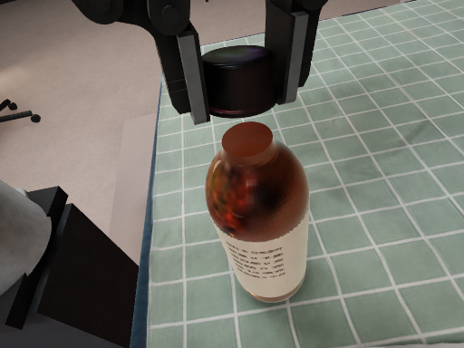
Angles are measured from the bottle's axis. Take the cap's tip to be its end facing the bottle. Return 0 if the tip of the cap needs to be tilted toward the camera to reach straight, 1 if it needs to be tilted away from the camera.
1
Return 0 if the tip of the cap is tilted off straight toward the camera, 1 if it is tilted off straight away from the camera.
0
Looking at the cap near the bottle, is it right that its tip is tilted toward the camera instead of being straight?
Yes
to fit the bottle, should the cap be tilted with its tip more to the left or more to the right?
right
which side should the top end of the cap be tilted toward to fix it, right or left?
left
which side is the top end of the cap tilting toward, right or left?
right
